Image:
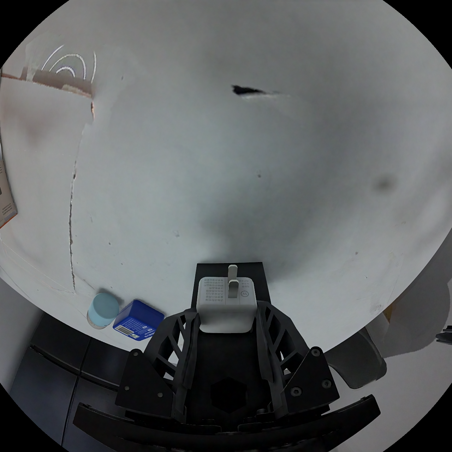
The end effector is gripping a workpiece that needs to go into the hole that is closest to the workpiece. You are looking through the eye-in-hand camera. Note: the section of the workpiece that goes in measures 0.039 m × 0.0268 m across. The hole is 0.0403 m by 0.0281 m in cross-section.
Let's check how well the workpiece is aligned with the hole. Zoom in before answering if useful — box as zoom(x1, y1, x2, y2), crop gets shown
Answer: zoom(170, 250, 280, 360)
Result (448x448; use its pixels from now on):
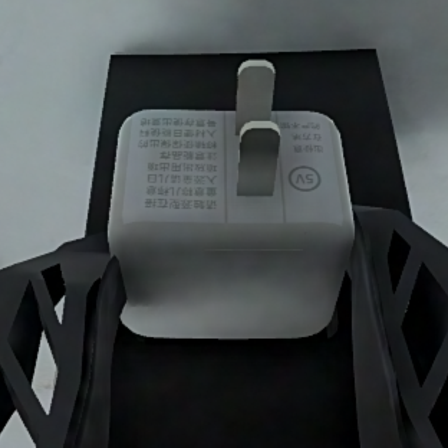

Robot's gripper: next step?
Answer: Tilt the workpiece's back end 3° left, pivoting on its leading end. Move the workpiece 2.0 mm right and 3.0 mm to the far side. Then guide it straight in.

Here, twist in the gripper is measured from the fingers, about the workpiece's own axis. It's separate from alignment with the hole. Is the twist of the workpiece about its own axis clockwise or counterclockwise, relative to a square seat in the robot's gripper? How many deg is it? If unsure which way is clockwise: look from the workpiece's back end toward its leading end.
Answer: 1° clockwise

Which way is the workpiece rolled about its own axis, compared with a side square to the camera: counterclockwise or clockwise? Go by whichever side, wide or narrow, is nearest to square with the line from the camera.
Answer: counterclockwise

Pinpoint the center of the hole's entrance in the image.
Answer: [234, 282]

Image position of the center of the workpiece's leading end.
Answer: [224, 285]

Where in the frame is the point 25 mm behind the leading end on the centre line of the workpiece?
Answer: [229, 212]

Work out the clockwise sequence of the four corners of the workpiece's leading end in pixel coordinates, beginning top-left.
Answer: [141, 231], [305, 232], [316, 340], [133, 339]

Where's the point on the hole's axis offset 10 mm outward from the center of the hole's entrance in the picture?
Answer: [233, 257]

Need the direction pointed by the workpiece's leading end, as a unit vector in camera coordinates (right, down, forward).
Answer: [-0.04, 0.86, 0.51]

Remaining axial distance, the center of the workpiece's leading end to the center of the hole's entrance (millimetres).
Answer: 4.3 mm

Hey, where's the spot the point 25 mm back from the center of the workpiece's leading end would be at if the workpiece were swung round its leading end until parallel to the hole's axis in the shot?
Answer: [221, 215]

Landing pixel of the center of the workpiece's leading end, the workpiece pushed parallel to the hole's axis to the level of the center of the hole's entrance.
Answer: [224, 295]
